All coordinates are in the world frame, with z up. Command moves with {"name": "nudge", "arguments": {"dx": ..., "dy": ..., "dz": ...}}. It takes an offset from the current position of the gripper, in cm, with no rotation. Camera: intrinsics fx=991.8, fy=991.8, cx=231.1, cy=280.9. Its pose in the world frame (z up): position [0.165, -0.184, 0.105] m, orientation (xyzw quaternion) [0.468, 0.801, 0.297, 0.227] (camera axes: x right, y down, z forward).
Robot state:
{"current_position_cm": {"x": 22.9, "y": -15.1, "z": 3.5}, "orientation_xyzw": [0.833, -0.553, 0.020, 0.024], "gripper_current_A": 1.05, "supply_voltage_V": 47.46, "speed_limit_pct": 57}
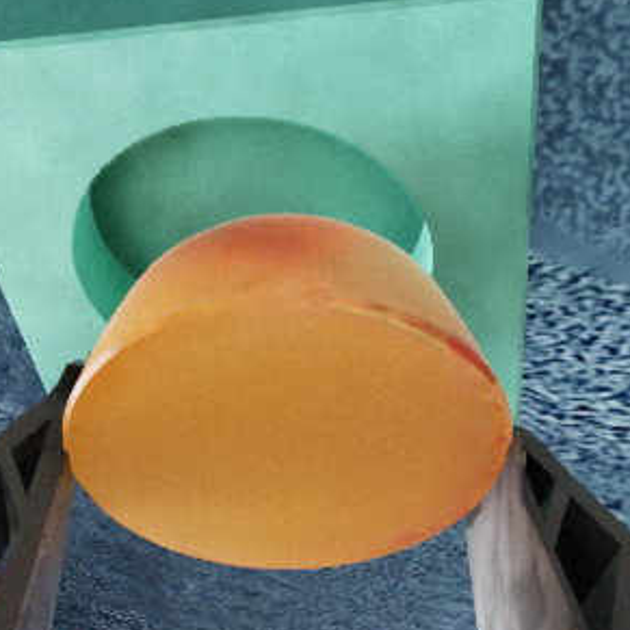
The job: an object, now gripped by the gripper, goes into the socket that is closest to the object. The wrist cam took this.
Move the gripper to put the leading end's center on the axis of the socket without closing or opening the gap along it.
{"name": "nudge", "arguments": {"dx": 0.1, "dy": -0.4, "dz": 0.0}}
